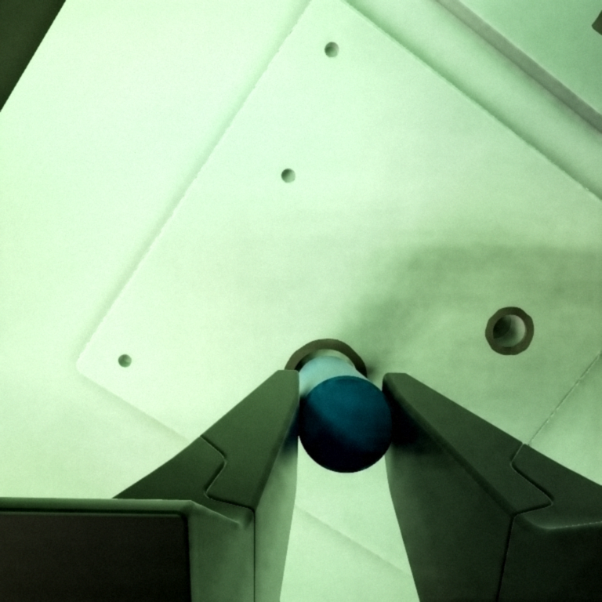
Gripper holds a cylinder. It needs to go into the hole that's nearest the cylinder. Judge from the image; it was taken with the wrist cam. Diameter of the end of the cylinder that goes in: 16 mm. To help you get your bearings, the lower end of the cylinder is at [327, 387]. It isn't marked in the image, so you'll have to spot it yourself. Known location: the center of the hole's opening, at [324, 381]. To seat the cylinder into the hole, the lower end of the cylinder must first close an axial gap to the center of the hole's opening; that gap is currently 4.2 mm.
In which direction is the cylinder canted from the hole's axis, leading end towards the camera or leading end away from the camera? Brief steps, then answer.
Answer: Leading end at [327, 387]
30 mm back along its center line: [336, 405]
If it were straight, that would be at [341, 438]
The difference has a component of 31.0 px towards the camera
At about 4.74 px/mm, that's 31.0 / 4.74 = 6.5 mm
Its tail end leans asin(6.5 / 30) = 13° that way, so its leading end points away from the camera
So: away

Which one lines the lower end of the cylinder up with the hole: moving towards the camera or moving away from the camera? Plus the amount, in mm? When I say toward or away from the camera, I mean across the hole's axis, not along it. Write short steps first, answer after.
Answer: Leading end at [327, 387], hole at [324, 381]
Gap along the axis ≈ 4.2 mm
Pushed straight in, it lands at [325, 381]
Its miss has a component of 0.9 px away from the camera
Scale that way ≈ 3.7 px/mm
Offset = 0.9 / 3.7 = 0.2 mm
So: 0.2 mm towards
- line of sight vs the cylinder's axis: 8°
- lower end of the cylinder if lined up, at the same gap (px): [326, 386]
